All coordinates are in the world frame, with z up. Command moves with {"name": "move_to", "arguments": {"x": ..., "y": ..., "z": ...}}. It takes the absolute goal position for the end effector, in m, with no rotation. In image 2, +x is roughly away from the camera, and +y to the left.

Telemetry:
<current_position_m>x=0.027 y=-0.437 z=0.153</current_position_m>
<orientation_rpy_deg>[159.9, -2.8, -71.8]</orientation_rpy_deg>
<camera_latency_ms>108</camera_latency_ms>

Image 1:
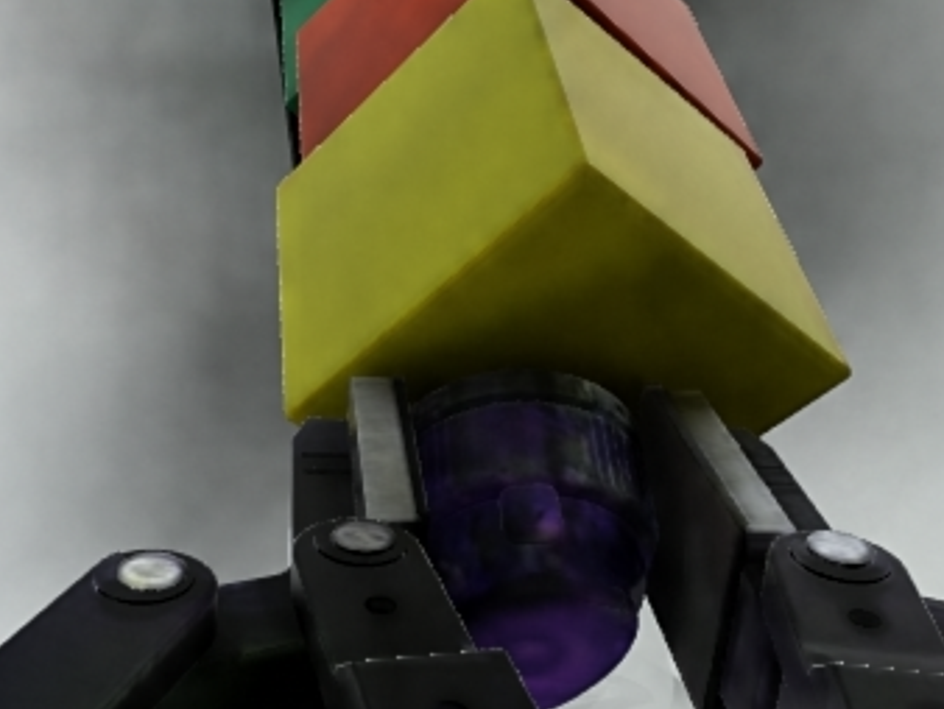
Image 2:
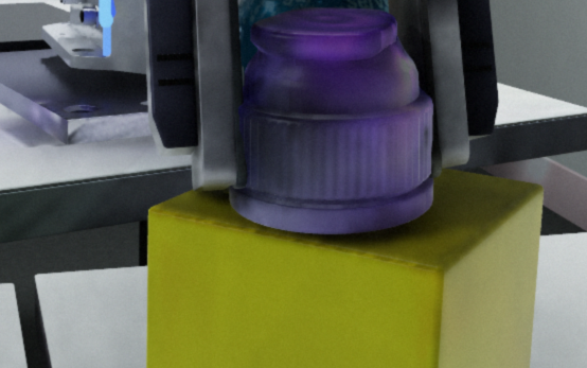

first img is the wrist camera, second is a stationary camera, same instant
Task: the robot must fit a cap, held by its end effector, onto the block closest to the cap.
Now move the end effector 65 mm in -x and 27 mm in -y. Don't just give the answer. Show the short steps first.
Now at x=0.027 y=-0.437 z=0.153
Move by x=-0.065 y=-0.027 z=0.000
x: 0.027 - 0.065 = -0.038
y: -0.437 - 0.027 = -0.464
z: 0.153 + 0.000 = 0.153
=> {"name": "move_to", "arguments": {"x": -0.038, "y": -0.464, "z": 0.153}}
